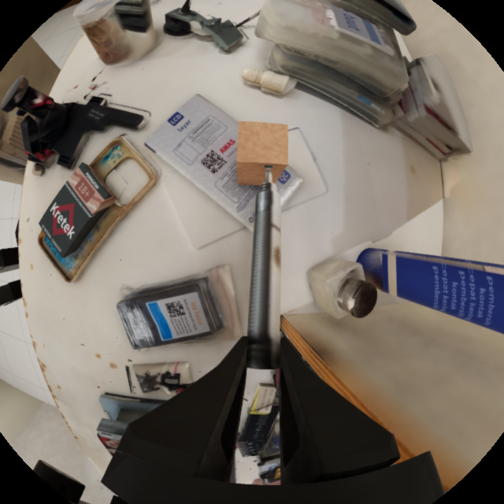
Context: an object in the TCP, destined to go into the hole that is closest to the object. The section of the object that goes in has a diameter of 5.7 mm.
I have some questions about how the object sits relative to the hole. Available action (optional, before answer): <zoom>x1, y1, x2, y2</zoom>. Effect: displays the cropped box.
<zoom>210, 120, 310, 220</zoom>
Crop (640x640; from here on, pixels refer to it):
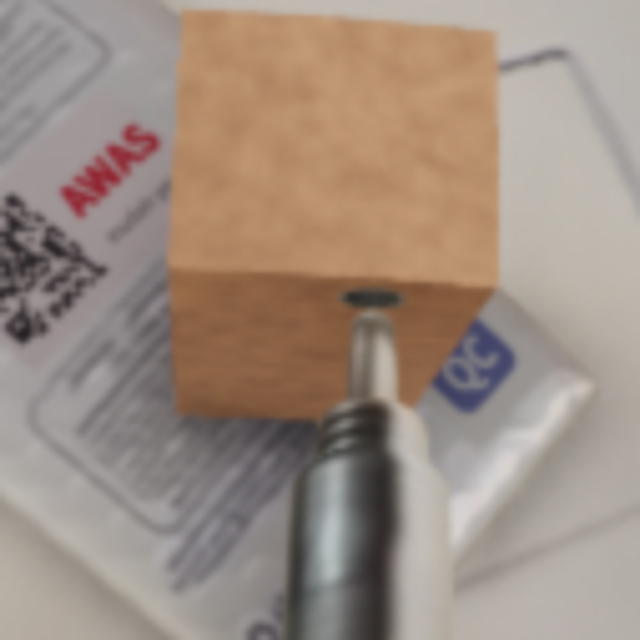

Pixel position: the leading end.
[373, 326]

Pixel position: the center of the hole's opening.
[372, 298]

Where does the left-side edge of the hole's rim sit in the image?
[343, 298]

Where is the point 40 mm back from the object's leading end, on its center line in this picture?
[367, 605]

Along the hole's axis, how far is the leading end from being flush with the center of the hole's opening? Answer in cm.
0.46 cm

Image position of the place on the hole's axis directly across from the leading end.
[371, 334]

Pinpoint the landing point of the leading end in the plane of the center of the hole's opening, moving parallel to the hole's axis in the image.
[373, 290]

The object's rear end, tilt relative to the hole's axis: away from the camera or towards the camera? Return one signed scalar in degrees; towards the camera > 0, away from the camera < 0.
28.4

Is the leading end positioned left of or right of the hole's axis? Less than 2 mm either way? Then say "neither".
neither
